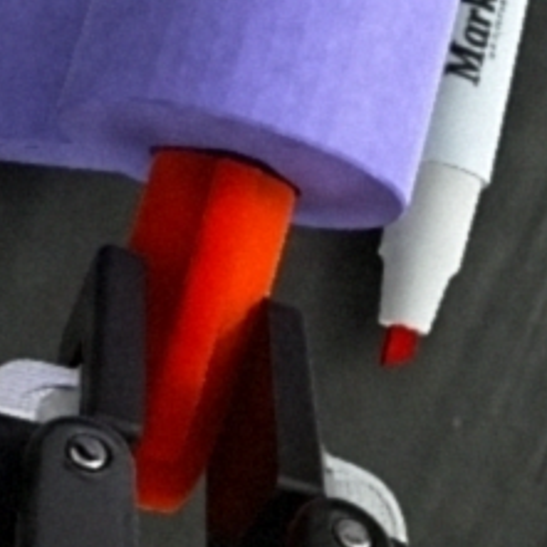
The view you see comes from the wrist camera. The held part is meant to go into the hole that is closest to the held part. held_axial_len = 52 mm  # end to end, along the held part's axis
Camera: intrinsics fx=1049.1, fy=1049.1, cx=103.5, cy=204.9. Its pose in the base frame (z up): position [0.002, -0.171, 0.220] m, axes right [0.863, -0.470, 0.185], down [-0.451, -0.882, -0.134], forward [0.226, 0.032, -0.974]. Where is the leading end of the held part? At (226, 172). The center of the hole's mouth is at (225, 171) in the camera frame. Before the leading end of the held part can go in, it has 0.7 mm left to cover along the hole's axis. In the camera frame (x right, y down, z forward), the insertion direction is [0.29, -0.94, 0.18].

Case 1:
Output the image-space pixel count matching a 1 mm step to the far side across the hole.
1.6
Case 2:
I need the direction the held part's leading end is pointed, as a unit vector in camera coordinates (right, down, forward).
[0.29, -0.93, 0.22]
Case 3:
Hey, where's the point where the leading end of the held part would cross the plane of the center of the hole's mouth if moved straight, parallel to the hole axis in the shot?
(227, 168)
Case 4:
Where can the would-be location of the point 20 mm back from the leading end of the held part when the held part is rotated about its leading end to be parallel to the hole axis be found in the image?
(191, 296)
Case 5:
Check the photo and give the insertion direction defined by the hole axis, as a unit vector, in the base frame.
[0.71, 0.70, 0.00]
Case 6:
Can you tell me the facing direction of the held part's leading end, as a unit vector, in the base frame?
[0.72, 0.69, -0.03]
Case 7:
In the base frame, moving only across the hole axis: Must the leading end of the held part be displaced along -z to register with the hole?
yes
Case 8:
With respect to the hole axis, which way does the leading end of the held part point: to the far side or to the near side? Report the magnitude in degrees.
2° to the far side
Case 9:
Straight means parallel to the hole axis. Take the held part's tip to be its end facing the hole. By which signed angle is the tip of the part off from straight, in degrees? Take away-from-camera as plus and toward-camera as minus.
+2°
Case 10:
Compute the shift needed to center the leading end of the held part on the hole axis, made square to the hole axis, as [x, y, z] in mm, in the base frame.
[0.2, -0.2, -1.8]
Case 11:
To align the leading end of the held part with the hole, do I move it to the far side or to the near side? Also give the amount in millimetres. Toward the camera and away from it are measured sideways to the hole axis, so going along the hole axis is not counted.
1.8 mm to the far side
